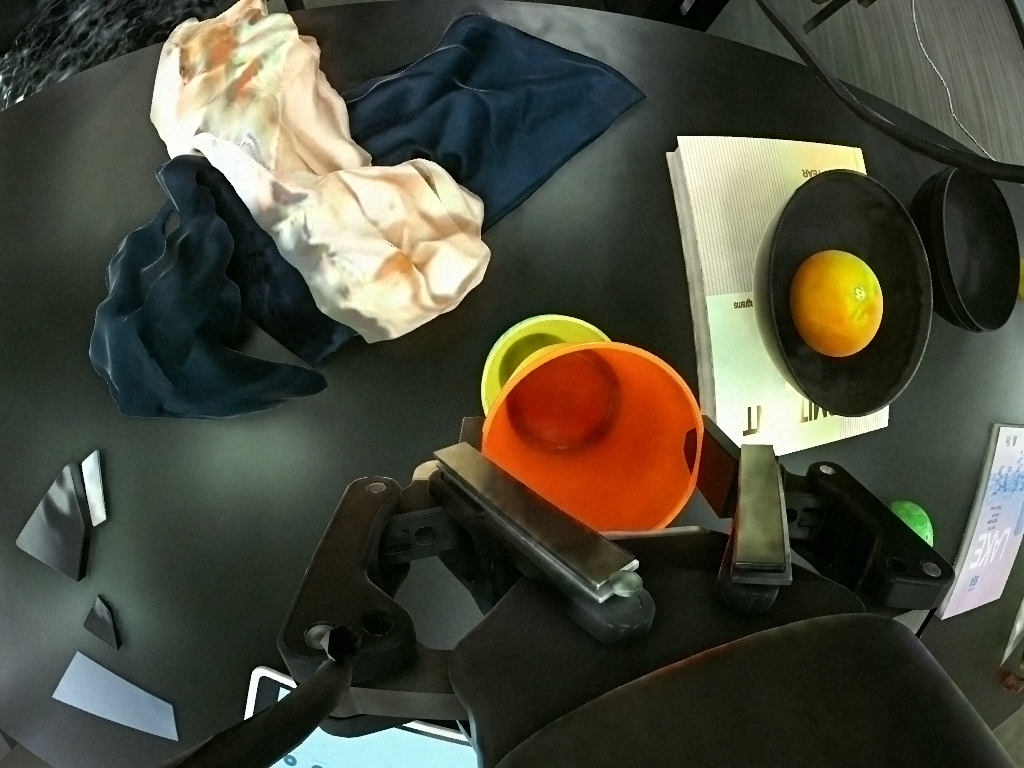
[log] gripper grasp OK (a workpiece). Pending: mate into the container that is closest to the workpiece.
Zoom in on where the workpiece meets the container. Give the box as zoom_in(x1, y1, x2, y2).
zoom_in(440, 280, 700, 540)
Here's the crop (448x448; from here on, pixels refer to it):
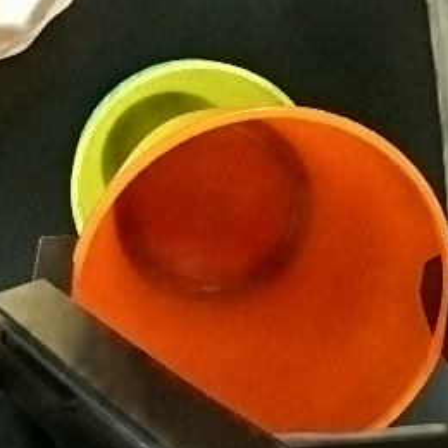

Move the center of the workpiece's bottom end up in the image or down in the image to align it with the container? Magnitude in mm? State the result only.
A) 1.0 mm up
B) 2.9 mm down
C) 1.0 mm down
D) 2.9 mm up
D

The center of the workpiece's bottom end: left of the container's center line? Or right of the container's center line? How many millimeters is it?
Right, 2.1 mm

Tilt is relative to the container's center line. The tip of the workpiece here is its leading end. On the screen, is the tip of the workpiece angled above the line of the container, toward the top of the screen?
Yes

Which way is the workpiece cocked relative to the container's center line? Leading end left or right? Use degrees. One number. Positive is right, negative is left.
1

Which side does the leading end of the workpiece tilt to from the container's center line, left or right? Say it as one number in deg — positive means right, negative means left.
1
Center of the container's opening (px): (200, 191)
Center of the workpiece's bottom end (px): (212, 205)
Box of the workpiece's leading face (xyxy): [122, 116, 299, 290]
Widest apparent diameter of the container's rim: 244 px
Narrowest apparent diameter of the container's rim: 237 px
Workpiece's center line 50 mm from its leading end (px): (241, 257)
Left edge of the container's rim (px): (77, 192)
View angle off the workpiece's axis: 16 deg

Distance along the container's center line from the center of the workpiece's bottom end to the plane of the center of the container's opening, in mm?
Can't tell exactly from nearly end-on: probably 0 to 23 mm. A look from the side would help.
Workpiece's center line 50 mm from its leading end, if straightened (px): (245, 239)
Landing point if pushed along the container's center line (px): (207, 200)
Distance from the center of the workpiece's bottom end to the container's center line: 3.5 mm
